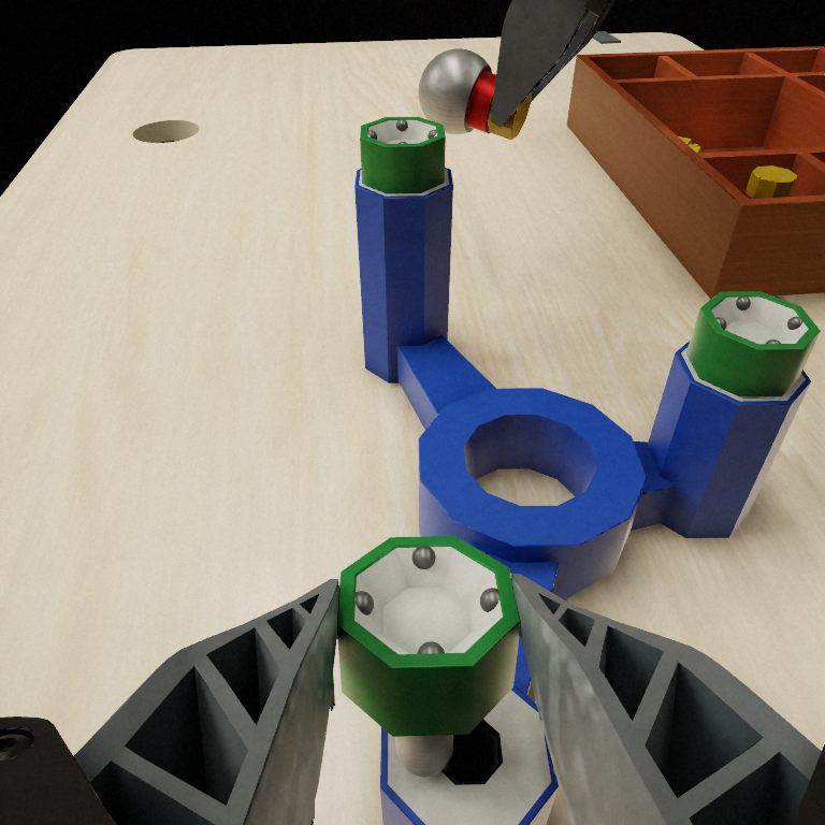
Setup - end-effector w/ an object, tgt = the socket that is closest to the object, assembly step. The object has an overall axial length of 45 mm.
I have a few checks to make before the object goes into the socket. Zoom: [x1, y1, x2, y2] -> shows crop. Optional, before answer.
[240, 525, 540, 825]
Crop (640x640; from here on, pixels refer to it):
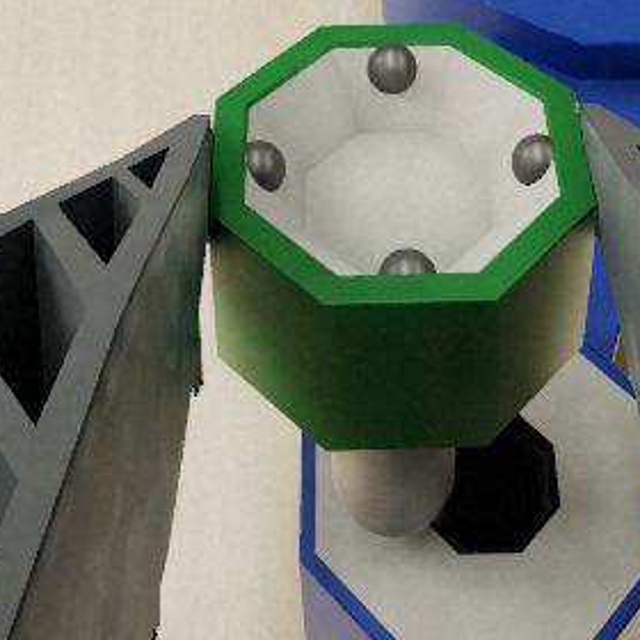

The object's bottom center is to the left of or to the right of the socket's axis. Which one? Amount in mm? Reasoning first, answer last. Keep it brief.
Bottom at (392, 490), socket at (484, 476)
Gap along the axis ≈ 3.0 mm
Pushed straight in, it lands at (392, 504)
Its miss has a component of 89.5 px to the left
Scale that way ≈ 10.31 px/mm
Offset = 89.5 / 10.31 = 8.7 mm
So: 8.7 mm left

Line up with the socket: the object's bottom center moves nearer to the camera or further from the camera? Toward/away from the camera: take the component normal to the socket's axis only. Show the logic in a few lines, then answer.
Bottom at (392, 490), socket at (484, 476)
Gap along the axis ≈ 3.0 mm
Pushed straight in, it lands at (392, 504)
Its miss has a component of 37.0 px nearer to the camera
Scale that way ≈ 10.55 px/mm
Offset = 37.0 / 10.55 = 3.5 mm
So: Further

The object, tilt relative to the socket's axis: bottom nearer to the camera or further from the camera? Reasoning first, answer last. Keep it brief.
If it were straight, the object would be seen about 23° from end-on
It's seen about 33° from end-on
Its upper end leans 33 - 23 = 10° further from the camera, so its bottom points nearer to the camera
So: Nearer

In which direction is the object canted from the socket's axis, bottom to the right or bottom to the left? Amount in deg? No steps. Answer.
1° right

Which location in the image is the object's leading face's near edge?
(387, 543)

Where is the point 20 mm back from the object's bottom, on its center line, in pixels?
(395, 352)

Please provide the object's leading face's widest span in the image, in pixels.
110

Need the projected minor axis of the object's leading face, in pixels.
102

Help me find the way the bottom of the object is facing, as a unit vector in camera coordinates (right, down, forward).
[0.00, 0.86, 0.51]

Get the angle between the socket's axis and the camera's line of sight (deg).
24
